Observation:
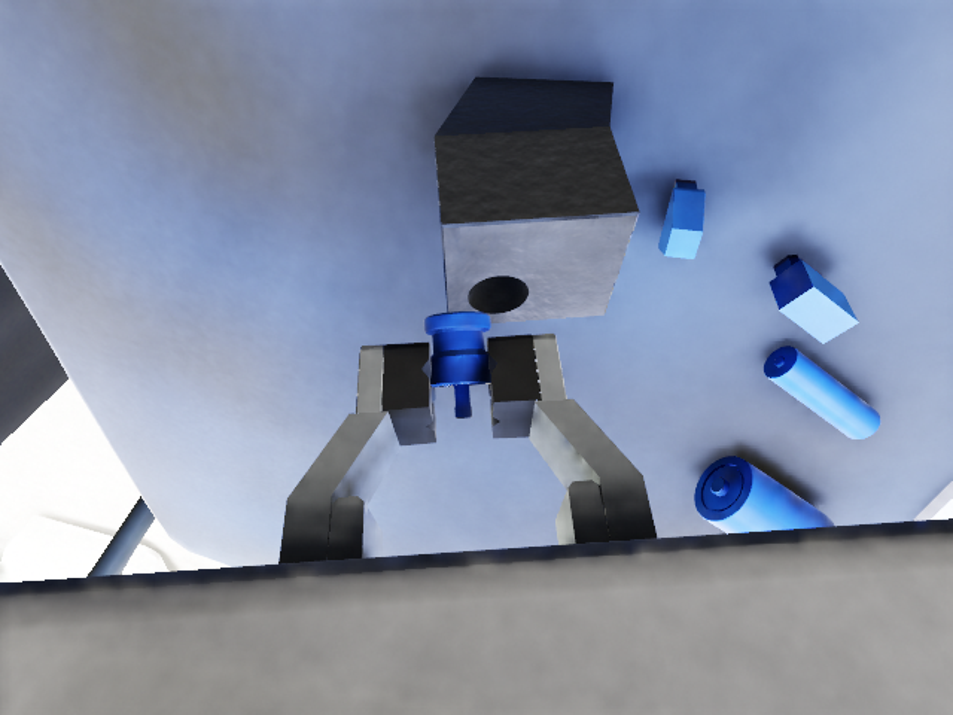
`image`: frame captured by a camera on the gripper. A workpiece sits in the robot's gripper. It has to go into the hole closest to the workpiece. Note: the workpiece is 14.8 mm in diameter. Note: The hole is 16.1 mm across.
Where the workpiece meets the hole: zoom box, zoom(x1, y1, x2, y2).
zoom(270, 140, 650, 520)
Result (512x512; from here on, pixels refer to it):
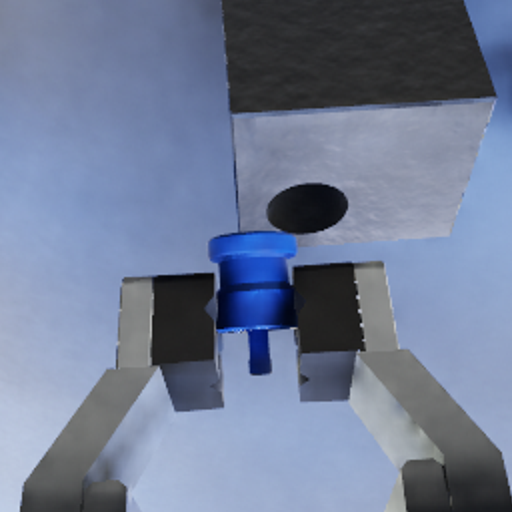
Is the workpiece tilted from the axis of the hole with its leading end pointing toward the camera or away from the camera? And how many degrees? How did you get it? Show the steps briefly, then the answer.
If it were straight, the workpiece would be seen about 54° from end-on
It's seen about 81° from end-on
Its back end leans 81 - 54 = 27° away from the camera, so its leading end points toward the camera
Final answer: Toward, 27°
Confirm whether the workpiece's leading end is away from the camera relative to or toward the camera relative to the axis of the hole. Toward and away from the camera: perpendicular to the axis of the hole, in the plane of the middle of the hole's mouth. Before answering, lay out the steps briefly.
Leading end at [251, 238], hole at [307, 209]
Gap along the axis ≈ 16.9 mm
Pushed straight in, it lands at [244, 160]
Its miss has a component of 56.6 px toward the camera
Scale that way ≈ 3.47 px/mm
Offset = 56.6 / 3.47 = 16.3 mm
Final answer: Toward
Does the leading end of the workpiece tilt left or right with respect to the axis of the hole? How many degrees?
Right, 3°
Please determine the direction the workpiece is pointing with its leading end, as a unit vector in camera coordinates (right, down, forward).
[-0.07, -0.99, 0.08]
